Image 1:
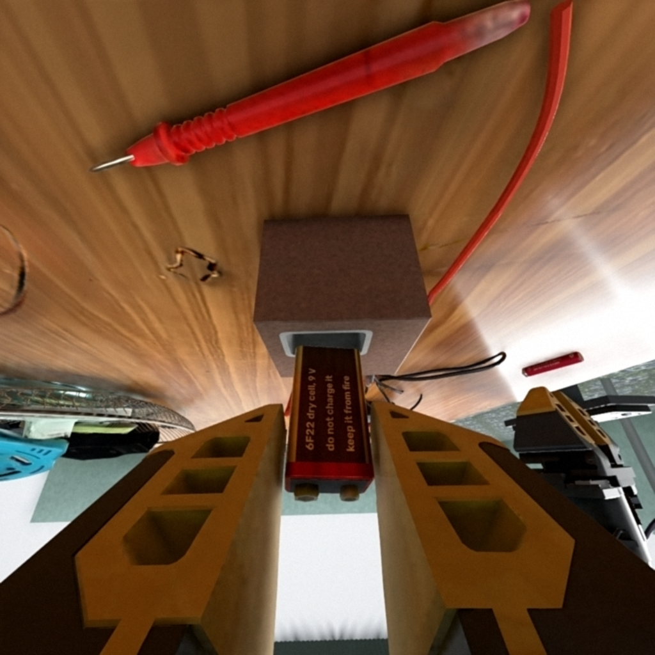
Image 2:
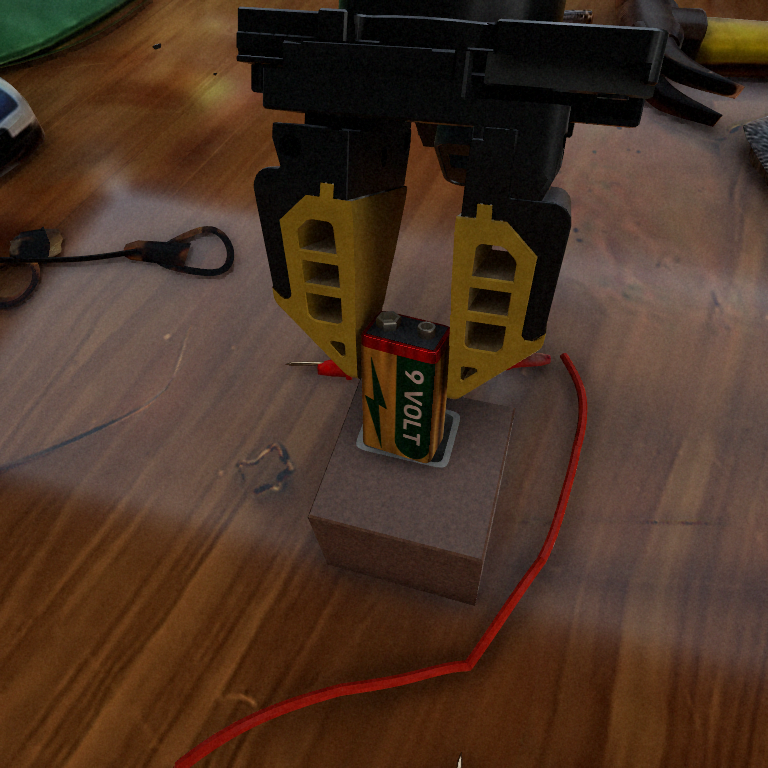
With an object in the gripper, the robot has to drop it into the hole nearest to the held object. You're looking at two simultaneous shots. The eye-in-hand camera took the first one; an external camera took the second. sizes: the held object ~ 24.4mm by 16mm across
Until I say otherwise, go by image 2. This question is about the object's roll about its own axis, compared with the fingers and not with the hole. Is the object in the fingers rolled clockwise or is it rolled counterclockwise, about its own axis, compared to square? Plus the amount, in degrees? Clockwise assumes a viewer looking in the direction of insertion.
7 degrees clockwise
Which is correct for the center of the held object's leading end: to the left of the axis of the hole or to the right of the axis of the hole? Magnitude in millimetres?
2.1 mm left
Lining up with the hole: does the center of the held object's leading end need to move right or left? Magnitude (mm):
2.1 mm right
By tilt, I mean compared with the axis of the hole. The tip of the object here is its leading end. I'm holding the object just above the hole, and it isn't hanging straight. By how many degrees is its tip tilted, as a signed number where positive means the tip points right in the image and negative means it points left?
-5°
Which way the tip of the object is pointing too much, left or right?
It points too much to the left.
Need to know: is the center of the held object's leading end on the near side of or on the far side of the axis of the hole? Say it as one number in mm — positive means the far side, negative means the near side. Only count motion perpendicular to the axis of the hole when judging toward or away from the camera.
-5.8
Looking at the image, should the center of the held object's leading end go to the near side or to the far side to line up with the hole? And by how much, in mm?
5.8 mm to the far side
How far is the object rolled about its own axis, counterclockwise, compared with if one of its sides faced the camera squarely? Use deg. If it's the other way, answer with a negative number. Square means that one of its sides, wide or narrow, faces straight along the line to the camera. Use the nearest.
-21
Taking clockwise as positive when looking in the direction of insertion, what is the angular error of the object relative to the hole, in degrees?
6°
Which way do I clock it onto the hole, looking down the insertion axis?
Counterclockwise
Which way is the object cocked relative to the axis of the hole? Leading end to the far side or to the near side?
near side
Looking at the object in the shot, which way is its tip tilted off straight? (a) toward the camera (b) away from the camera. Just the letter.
a
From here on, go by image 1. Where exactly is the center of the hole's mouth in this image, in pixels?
(326, 344)
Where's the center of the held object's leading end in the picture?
(326, 358)
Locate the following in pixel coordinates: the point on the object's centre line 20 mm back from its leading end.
(327, 404)
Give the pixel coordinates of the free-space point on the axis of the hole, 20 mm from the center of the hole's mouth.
(327, 397)
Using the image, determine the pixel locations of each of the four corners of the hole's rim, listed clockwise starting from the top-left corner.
(284, 334), (367, 331), (361, 353), (291, 355)
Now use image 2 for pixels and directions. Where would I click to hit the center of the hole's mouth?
(408, 430)
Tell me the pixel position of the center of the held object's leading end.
(403, 440)
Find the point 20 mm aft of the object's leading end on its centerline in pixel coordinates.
(404, 395)
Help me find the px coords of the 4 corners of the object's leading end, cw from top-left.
(379, 416), (444, 435), (428, 466), (360, 445)
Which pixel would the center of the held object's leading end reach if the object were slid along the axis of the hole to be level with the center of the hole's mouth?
(403, 445)
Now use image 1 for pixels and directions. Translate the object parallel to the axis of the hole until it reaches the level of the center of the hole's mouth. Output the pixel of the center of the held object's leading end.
(326, 351)
